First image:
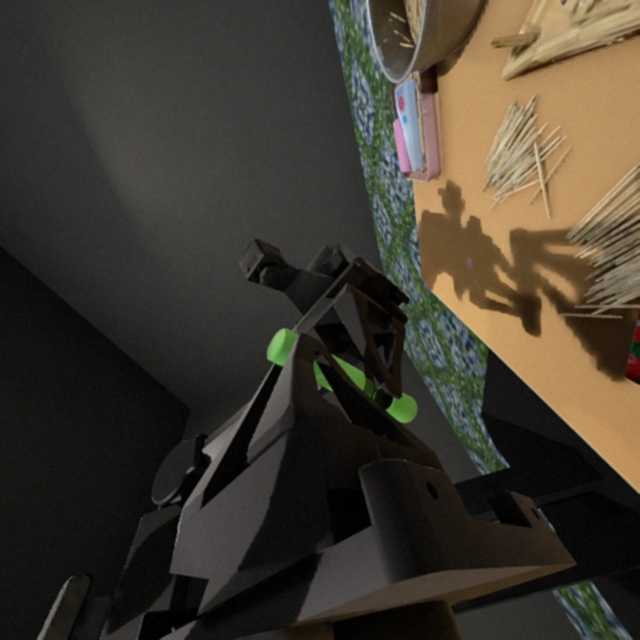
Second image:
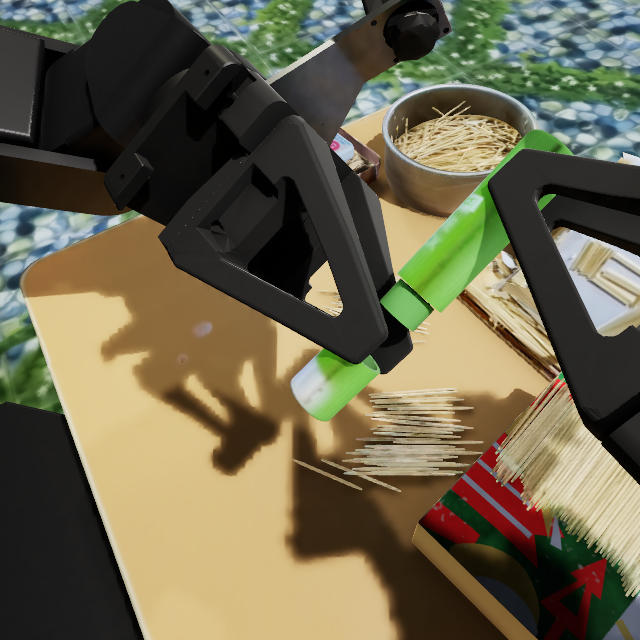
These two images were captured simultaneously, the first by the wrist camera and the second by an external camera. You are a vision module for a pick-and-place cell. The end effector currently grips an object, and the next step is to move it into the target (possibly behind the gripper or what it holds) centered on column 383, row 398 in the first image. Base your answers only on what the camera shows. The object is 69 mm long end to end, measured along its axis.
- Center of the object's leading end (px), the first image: (365,390)
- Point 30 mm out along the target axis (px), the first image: (351,383)
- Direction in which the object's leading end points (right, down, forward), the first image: [0.77, 0.49, 0.42]
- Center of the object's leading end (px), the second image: (396,316)
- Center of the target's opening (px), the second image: (359,352)
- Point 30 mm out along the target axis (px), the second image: (426,288)
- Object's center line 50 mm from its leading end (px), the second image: (509,197)
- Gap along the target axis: 17 mm
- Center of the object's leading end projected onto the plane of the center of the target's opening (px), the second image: (359,352)
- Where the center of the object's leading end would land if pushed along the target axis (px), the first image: (383,399)
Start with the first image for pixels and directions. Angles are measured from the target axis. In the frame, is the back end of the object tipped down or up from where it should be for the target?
up
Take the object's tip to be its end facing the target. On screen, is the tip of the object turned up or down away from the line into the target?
down
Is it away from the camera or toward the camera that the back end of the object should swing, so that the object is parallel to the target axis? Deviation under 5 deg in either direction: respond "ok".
ok
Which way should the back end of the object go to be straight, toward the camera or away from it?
Toward the camera, by 2°.
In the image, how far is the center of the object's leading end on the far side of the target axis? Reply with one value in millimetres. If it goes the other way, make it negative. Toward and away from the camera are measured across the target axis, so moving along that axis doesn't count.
0
